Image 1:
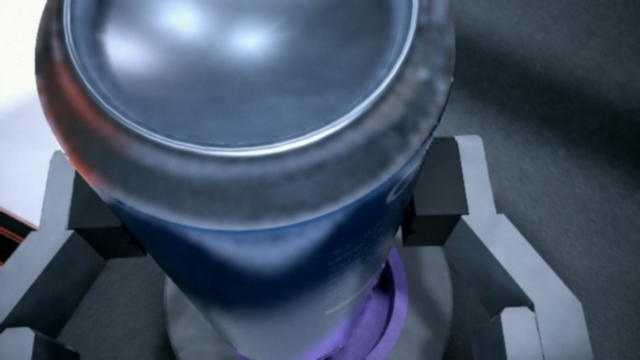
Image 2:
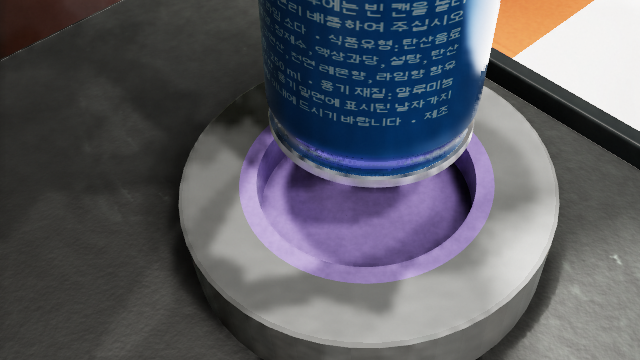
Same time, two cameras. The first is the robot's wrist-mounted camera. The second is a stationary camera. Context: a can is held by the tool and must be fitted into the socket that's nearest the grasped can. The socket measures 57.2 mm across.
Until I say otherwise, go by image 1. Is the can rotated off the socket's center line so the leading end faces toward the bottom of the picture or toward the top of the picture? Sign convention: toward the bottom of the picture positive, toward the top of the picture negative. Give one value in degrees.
+1.1
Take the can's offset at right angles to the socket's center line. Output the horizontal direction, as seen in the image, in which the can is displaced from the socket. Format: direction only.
left
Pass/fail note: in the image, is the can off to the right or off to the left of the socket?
Off to the left
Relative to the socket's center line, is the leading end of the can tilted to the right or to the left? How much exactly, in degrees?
right, 5.0°
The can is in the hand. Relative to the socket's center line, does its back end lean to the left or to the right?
left
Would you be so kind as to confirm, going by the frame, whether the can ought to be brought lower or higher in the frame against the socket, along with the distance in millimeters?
Higher, 1.6 mm
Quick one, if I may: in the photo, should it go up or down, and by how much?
Up, 1.6 mm
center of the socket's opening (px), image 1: (311, 287)
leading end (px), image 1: (288, 283)
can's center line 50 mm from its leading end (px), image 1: (279, 231)
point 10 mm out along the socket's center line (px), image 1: (314, 281)
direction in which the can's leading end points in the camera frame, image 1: [-0.01, 0.40, 0.92]
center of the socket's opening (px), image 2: (365, 175)
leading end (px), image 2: (370, 116)
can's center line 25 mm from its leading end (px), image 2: (375, 32)
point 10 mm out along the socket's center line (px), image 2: (364, 148)
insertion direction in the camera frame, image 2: [0.06, 0.65, 0.76]
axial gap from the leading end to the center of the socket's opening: 13.1 mm
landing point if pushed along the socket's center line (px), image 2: (370, 151)
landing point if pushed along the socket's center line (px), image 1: (286, 291)
